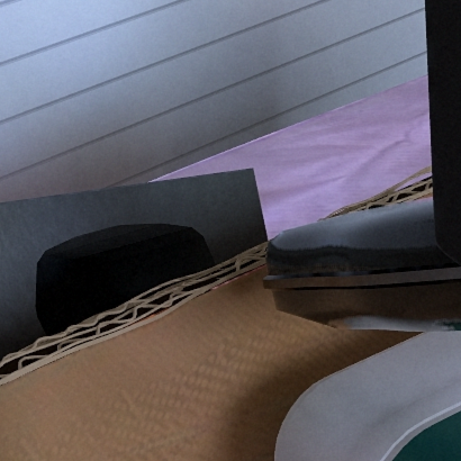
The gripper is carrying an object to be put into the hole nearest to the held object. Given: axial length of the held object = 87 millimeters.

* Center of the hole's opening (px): (131, 288)
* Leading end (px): (274, 278)
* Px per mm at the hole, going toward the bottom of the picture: 5.7
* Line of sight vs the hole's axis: 37°
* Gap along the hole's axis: 3.72 cm
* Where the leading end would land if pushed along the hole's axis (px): (133, 309)
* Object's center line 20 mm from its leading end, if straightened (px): (364, 258)
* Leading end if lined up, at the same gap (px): (271, 255)
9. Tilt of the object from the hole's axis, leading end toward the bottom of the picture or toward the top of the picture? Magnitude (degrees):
4° up
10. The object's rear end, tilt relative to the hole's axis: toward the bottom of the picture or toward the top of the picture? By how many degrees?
4° down
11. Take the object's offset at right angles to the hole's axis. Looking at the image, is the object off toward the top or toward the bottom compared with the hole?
It's off toward the bottom of the image.
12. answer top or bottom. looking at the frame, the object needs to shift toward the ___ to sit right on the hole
top
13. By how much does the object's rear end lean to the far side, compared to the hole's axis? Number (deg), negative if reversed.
-1
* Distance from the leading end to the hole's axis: 0.36 cm
